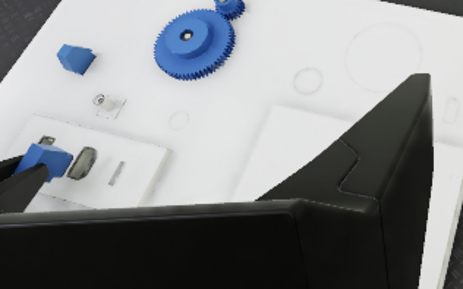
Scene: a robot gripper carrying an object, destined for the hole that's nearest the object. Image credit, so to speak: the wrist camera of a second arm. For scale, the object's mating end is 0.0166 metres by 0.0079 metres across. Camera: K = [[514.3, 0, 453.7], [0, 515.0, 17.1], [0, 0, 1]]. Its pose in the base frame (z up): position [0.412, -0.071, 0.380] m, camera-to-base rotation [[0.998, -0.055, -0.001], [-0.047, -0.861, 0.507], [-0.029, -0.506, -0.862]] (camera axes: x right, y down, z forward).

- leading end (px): [64, 165]
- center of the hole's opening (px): [83, 163]
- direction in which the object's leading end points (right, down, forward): [0.19, 0.35, 0.92]
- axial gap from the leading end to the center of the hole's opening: 16 mm
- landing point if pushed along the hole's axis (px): [79, 171]
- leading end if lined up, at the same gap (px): [68, 157]
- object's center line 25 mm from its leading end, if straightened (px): [37, 155]
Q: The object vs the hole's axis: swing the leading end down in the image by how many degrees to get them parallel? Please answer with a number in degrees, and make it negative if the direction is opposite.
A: 12
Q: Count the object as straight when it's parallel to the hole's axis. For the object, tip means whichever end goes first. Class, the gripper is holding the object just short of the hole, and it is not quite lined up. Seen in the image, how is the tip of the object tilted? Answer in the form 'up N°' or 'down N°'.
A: up 12°
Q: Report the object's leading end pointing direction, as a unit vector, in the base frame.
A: [0.16, 0.15, -0.97]
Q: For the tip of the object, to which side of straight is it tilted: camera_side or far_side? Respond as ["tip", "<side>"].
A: ["tip", "camera_side"]
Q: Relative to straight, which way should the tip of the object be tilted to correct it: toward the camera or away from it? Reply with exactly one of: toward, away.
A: away
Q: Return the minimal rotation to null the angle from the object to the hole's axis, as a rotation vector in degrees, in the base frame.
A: [-9, 10, 0]
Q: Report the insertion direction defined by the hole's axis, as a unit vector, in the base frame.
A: [0.00, 0.00, -1.00]
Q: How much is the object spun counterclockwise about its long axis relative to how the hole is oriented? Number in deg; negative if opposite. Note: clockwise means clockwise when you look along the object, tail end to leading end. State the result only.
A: -10
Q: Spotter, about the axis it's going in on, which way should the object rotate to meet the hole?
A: Counterclockwise
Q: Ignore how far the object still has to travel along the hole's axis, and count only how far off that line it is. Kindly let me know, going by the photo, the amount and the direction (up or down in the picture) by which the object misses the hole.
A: Down, 6 mm
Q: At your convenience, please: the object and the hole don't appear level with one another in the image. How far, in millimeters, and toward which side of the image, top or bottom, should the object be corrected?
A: Toward the top, 6 mm
